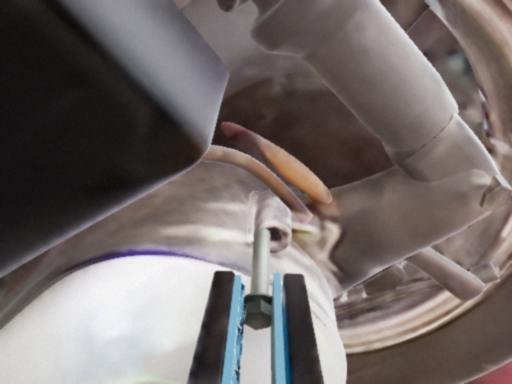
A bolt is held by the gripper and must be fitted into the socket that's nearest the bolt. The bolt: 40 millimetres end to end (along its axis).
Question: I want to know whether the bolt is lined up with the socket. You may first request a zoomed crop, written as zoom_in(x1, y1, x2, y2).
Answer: zoom_in(200, 160, 340, 300)
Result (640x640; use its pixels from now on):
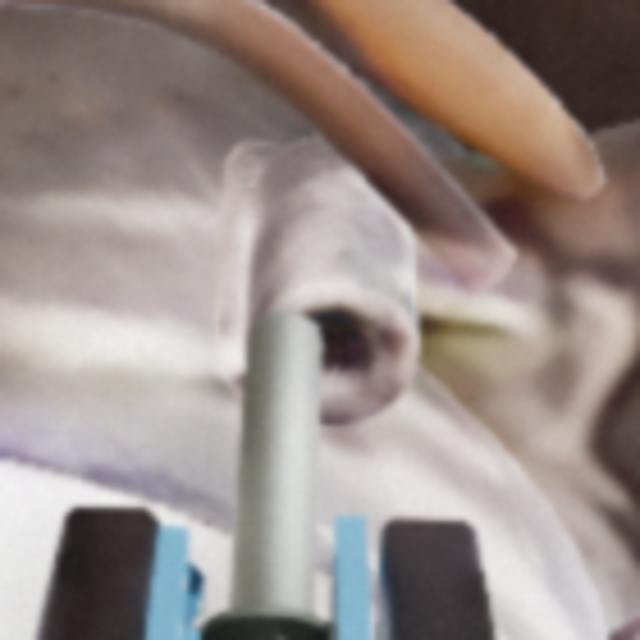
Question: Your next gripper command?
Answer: Swing the bolt's rear end 6 degrees to the near side, pivoting on its leading end. Move the bolt 3.8 mm right and 6.9 mm to the far side. Then guide it straight in.
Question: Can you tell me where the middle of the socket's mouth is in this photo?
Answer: (330, 358)
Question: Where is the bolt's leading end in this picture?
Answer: (284, 335)
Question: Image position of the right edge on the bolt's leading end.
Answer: (322, 337)
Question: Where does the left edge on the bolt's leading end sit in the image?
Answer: (247, 334)
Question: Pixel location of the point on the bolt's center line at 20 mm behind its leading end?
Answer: (276, 516)
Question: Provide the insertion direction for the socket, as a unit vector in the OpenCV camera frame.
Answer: [0.05, -0.49, 0.87]
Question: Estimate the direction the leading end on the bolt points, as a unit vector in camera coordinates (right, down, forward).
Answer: [0.04, -0.58, 0.81]
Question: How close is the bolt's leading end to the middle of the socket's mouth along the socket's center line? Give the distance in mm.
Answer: 7.1 mm
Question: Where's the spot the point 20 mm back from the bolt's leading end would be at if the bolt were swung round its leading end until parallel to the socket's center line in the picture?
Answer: (274, 494)
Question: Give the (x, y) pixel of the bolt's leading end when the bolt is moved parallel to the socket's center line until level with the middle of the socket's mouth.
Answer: (288, 287)
